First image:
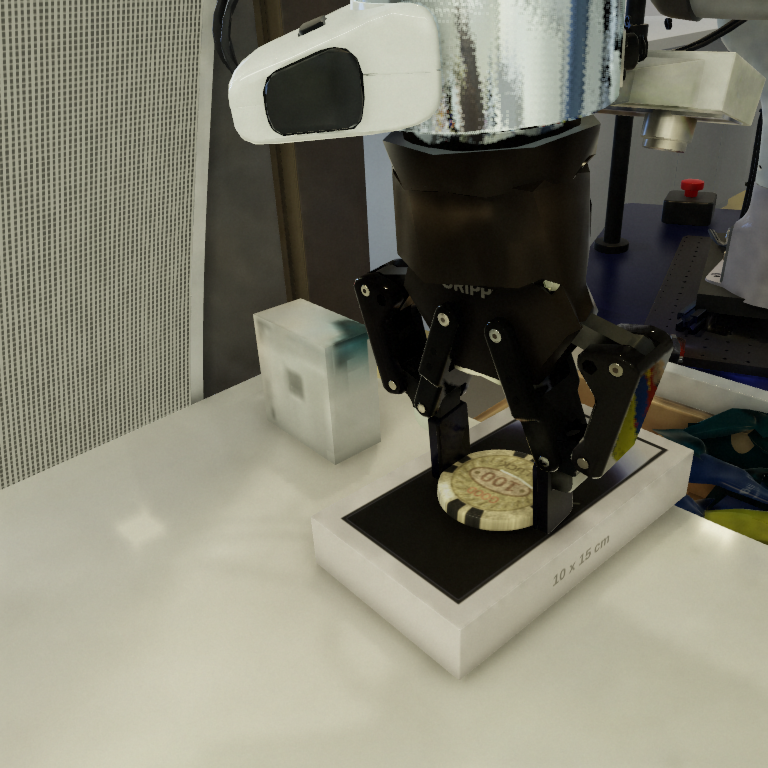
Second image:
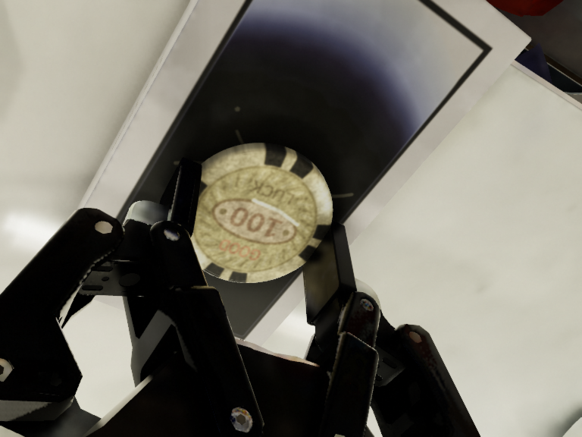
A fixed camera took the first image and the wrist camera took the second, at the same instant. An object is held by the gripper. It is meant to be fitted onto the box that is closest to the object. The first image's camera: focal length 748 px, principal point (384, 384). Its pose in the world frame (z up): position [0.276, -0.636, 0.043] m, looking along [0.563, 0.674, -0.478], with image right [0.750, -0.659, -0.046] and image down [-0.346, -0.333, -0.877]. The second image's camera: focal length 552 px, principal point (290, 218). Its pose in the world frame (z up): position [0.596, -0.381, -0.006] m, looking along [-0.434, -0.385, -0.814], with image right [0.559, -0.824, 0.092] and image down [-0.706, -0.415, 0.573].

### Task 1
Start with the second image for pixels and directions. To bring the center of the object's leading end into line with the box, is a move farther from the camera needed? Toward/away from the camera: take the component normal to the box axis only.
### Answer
no

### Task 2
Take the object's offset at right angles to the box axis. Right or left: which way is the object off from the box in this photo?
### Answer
It's off to the left.

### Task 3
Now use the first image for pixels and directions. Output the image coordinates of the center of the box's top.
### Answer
(511, 481)

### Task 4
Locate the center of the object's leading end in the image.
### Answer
(498, 493)

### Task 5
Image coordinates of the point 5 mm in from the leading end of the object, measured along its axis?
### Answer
(498, 485)

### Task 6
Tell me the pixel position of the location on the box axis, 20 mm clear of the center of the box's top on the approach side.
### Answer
(512, 447)

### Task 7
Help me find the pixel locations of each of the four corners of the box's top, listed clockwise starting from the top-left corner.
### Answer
(309, 515), (543, 386), (695, 449), (459, 630)

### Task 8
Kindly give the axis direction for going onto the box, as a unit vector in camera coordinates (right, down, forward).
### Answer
[0.05, 0.88, 0.48]

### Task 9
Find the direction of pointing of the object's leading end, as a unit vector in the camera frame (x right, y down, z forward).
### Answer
[0.04, 0.88, 0.46]

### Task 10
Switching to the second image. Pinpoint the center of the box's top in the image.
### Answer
(264, 172)

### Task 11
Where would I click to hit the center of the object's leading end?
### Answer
(253, 212)

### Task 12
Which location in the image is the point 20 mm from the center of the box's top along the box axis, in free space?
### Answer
(267, 202)

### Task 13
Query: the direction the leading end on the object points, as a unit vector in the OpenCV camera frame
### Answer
[-0.10, -0.56, 0.82]

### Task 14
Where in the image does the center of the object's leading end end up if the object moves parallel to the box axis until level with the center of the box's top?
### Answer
(253, 207)

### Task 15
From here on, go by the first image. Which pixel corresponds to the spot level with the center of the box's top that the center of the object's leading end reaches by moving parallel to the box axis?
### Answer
(498, 498)
